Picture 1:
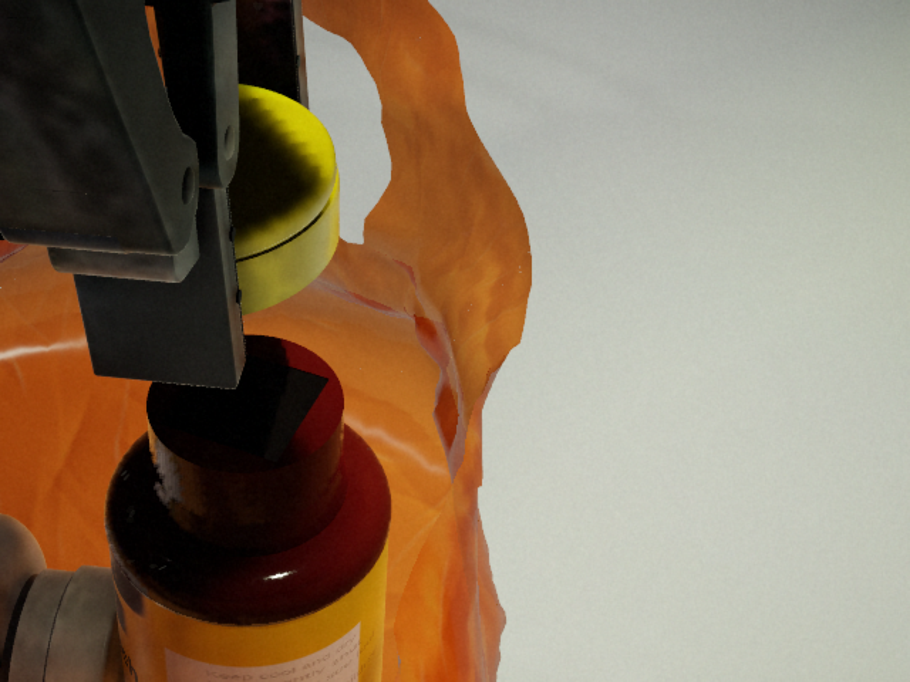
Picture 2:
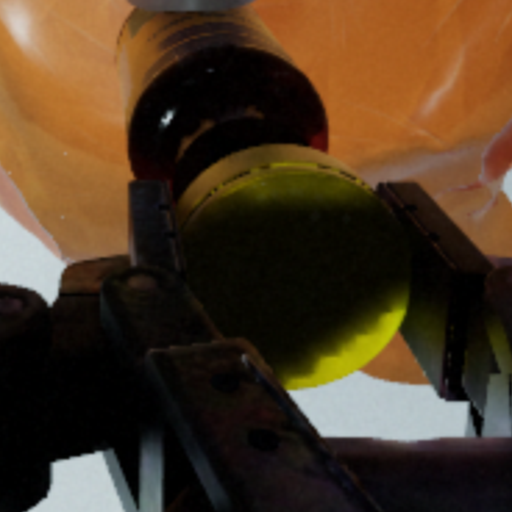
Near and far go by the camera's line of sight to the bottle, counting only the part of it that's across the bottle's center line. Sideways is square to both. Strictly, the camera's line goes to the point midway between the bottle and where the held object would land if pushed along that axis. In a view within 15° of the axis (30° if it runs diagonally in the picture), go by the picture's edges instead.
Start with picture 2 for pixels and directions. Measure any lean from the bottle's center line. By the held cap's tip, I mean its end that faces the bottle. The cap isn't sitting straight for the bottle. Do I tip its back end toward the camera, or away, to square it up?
Away
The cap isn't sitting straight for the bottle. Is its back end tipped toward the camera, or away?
Toward
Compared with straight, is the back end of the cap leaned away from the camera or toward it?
Toward the camera
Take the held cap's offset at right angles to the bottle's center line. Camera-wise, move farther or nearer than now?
Farther
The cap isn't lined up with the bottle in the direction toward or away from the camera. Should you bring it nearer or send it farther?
Farther
